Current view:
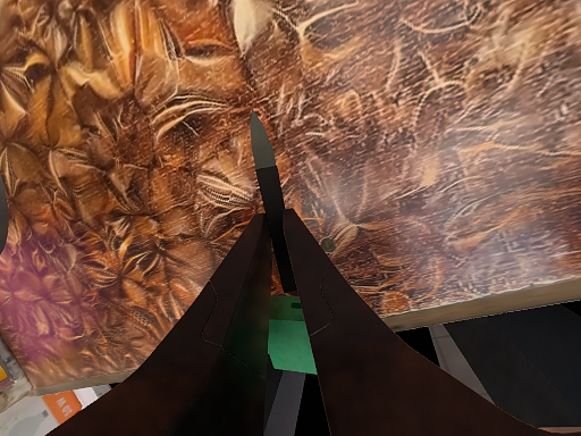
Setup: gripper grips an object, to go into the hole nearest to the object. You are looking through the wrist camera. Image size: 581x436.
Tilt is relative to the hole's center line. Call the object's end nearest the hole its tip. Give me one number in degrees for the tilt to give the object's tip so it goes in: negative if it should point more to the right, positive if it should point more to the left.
-1.7°
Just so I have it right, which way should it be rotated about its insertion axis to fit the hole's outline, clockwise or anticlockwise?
Clockwise
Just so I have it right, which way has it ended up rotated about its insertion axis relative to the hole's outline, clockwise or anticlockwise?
Anticlockwise
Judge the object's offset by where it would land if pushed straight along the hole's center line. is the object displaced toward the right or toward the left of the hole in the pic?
toward the left
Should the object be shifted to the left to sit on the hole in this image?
No
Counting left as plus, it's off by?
2.6 mm
